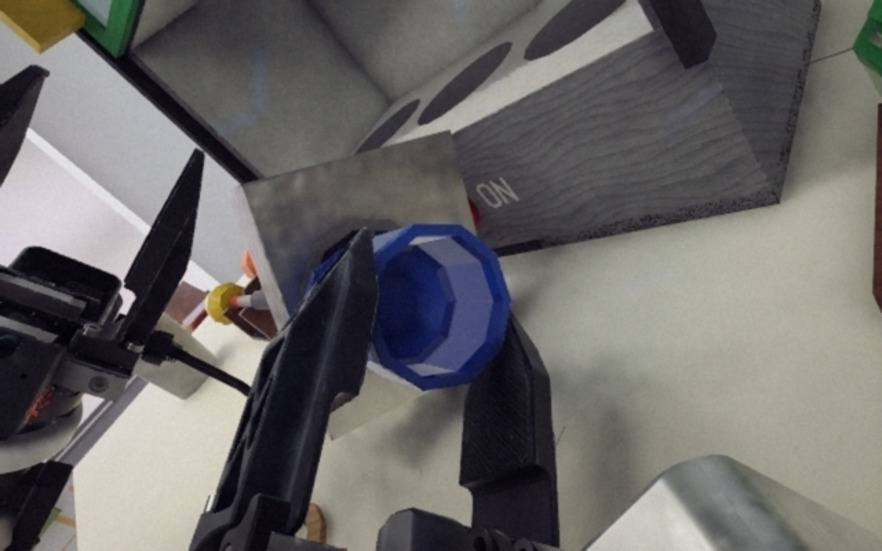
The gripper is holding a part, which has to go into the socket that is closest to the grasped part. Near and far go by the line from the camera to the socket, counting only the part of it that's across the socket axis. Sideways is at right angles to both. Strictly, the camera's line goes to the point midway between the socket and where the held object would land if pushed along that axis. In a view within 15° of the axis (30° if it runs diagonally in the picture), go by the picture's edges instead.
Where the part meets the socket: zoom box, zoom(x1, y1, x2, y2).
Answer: zoom(230, 210, 470, 450)
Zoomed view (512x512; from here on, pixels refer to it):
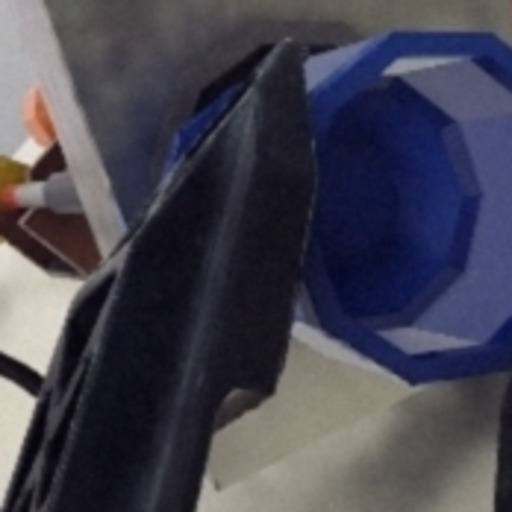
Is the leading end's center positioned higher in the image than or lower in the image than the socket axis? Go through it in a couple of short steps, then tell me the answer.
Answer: Leading end at (277, 202), socket at (299, 161)
Gap along the axis ≈ 4.6 mm
Pushed straight in, it lands at (268, 198)
Its miss has a component of 44.7 px down in the image
Scale that way ≈ 5.48 px/mm
Offset = 44.7 / 5.48 = 8.2 mm
Answer: lower
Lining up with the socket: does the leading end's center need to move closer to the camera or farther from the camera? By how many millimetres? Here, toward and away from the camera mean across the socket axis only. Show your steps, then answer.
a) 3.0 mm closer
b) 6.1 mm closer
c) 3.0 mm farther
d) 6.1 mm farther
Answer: Leading end at (277, 202), socket at (299, 161)
Gap along the axis ≈ 4.6 mm
Pushed straight in, it lands at (268, 198)
Its miss has a component of 15.4 px closer to the camera
Scale that way ≈ 5.16 px/mm
Offset = 15.4 / 5.16 = 3.0 mm
Answer: c
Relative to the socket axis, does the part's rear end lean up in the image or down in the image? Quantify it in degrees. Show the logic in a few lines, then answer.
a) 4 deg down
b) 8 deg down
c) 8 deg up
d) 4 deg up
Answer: Leading end at (277, 202)
50 mm back along its center line: (404, 203)
If it were straight, that would be at (400, 253)
The difference has a component of 49.0 px up in the image
At about 7.28 px/mm, that's 49.0 / 7.28 = 6.7 mm
Its rear end leans asin(6.7 / 50) = 8° that way, so its leading end points down in the image
Answer: c
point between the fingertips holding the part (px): (438, 134)
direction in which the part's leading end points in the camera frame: [-0.49, 0.05, 0.87]
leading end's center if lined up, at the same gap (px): (308, 164)
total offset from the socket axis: 8.7 mm
